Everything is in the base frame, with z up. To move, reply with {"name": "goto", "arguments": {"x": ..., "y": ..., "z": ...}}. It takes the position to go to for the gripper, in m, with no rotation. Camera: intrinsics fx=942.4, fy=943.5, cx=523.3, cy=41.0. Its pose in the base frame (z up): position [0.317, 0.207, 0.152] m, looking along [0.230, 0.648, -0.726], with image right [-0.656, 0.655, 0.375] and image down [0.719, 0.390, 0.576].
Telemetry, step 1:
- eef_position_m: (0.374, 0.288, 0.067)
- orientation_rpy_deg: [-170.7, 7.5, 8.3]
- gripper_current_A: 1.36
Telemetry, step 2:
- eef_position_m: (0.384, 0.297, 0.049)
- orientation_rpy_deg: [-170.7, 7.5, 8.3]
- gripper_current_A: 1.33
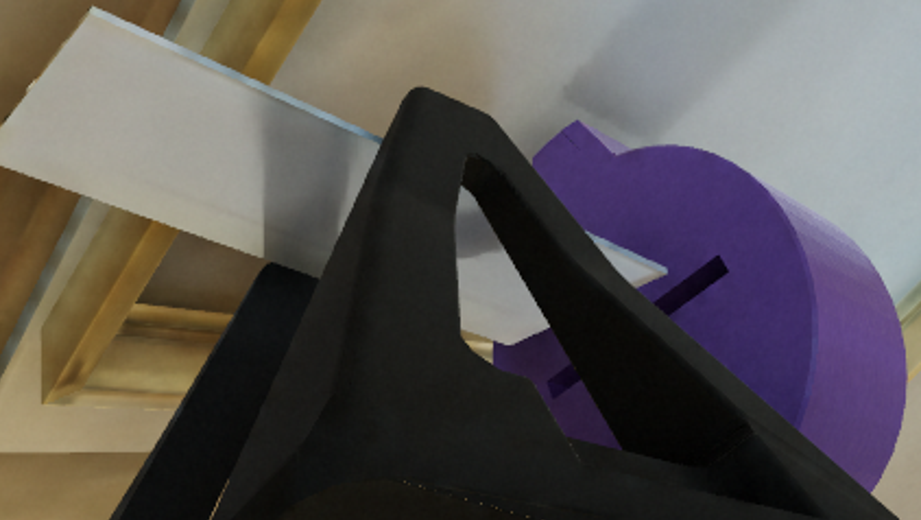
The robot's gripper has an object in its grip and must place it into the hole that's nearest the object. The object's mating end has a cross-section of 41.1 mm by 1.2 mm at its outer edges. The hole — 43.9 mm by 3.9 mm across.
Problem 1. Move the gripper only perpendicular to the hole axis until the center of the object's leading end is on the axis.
{"name": "goto", "arguments": {"x": 0.384, "y": 0.297, "z": 0.050}}
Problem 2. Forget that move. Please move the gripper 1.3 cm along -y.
{"name": "goto", "arguments": {"x": 0.384, "y": 0.284, "z": 0.049}}
